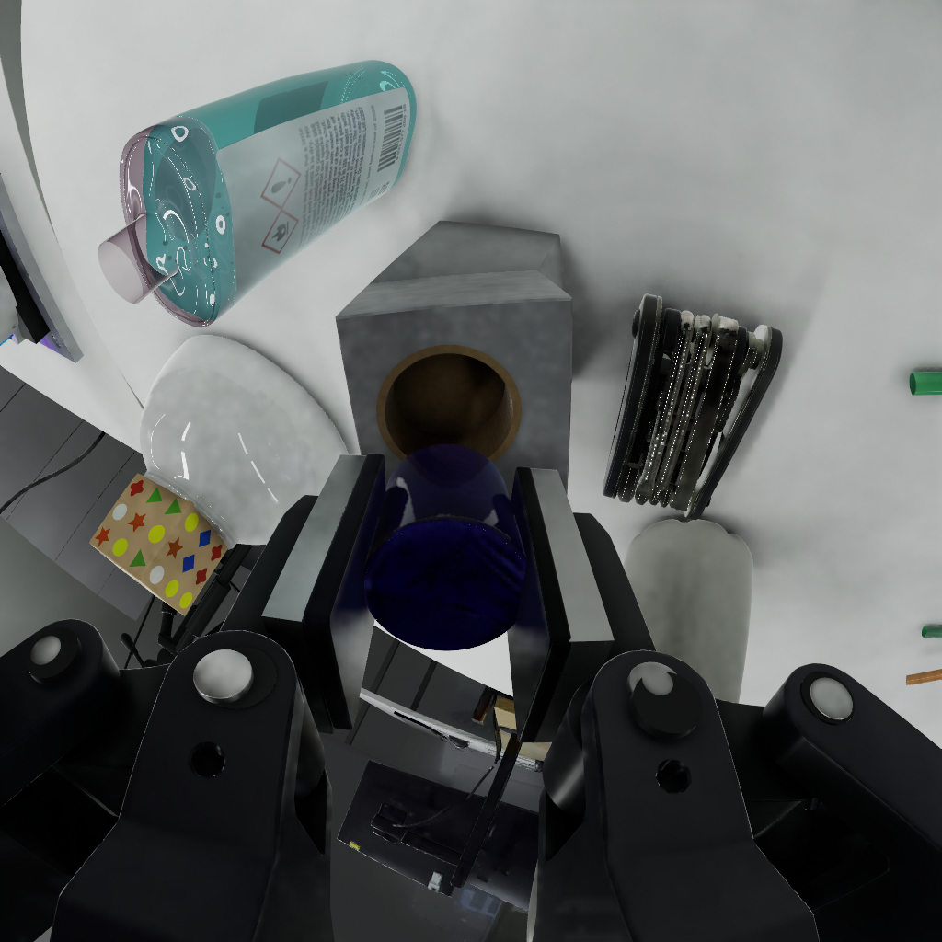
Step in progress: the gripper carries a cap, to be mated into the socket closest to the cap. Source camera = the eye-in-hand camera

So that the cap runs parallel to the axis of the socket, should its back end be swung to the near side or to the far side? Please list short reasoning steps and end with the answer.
If it were straight, the cap would be seen about 35° from end-on
It's seen about 28° from end-on
Its back end leans 35 - 28 = 7° to the near side, so its leading end points to the far side
So: far side
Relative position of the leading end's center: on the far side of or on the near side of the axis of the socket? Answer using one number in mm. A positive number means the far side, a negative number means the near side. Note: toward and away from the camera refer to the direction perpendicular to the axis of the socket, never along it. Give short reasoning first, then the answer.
Leading end at (446, 500), socket at (448, 414)
Gap along the axis ≈ 17.2 mm
Pushed straight in, it lands at (446, 453)
Its miss has a component of 38.4 px to the far side
Scale that way ≈ 4.27 px/mm
Offset = 38.4 / 4.27 = 9.0 mm
So: +9.0
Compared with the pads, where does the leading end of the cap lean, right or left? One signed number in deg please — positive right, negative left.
-2
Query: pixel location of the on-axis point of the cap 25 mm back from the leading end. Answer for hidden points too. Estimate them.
(447, 585)
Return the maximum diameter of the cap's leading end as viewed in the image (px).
121 px
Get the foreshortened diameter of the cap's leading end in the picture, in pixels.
107 px
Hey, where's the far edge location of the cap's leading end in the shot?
(446, 550)
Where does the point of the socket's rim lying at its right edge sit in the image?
(512, 415)
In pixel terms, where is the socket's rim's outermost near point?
(449, 353)
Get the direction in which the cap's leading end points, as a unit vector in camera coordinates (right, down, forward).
[-0.05, -0.41, 0.91]
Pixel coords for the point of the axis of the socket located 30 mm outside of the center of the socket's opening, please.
(448, 500)
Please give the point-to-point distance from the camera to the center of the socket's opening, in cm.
9.6 cm
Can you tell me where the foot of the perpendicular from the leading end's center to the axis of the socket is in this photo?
(448, 457)
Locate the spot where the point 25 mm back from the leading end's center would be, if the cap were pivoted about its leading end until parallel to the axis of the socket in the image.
(445, 603)
